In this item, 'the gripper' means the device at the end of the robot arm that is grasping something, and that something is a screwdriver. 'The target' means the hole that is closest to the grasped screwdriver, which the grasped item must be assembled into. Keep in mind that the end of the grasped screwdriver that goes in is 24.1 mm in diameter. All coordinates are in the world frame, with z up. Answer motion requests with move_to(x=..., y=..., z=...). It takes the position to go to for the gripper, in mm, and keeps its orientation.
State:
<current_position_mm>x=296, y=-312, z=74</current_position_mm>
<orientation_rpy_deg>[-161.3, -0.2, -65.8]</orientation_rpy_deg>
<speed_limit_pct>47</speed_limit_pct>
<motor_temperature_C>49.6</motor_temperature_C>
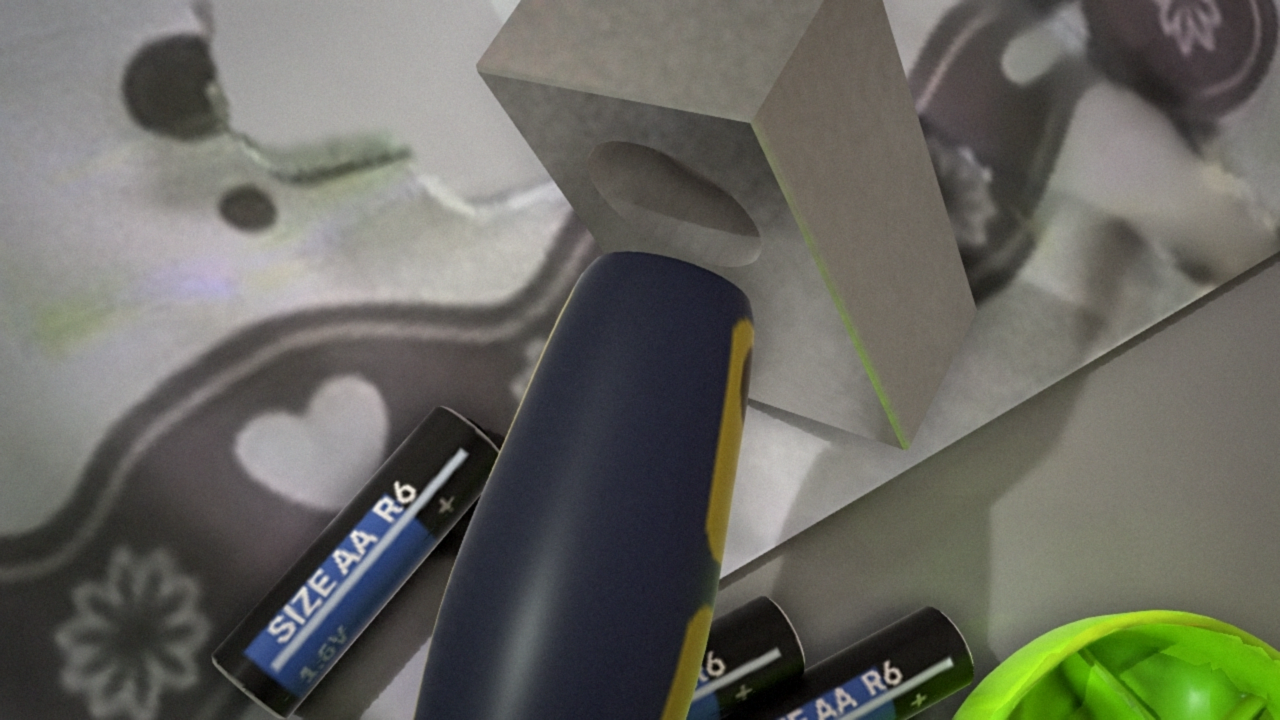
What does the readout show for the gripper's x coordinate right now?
296
